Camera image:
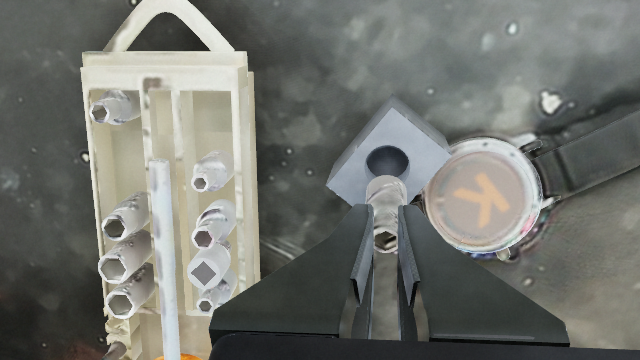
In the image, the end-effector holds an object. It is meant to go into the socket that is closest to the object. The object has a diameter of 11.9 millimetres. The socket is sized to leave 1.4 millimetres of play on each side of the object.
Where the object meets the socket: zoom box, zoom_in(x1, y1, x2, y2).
zoom_in(320, 110, 470, 260)
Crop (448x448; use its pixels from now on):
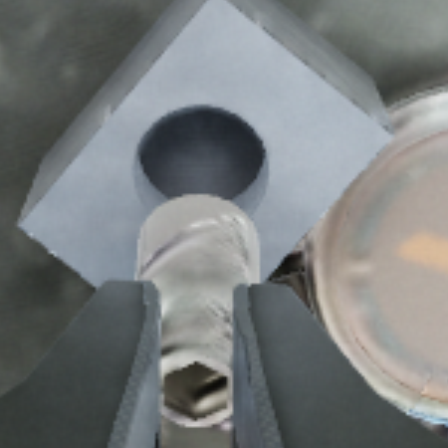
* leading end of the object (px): (198,243)
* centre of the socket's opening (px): (200,171)
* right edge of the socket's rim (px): (269,173)
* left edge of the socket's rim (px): (132,170)
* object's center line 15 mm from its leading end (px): (196,328)
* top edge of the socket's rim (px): (202,104)
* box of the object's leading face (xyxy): [138, 191, 258, 293]
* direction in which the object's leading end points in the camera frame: [0.10, -0.51, 0.85]
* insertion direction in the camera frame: [0.11, -0.25, 0.96]
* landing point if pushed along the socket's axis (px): (199,198)
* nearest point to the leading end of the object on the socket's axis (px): (199,214)

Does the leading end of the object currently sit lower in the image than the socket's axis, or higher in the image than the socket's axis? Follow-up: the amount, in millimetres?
3.0 mm lower

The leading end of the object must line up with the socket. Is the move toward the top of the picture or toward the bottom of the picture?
up

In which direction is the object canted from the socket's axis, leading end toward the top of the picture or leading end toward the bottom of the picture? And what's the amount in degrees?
16 degrees up

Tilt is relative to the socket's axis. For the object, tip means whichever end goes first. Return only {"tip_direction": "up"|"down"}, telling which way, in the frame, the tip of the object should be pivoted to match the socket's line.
{"tip_direction": "down"}
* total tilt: 16 degrees
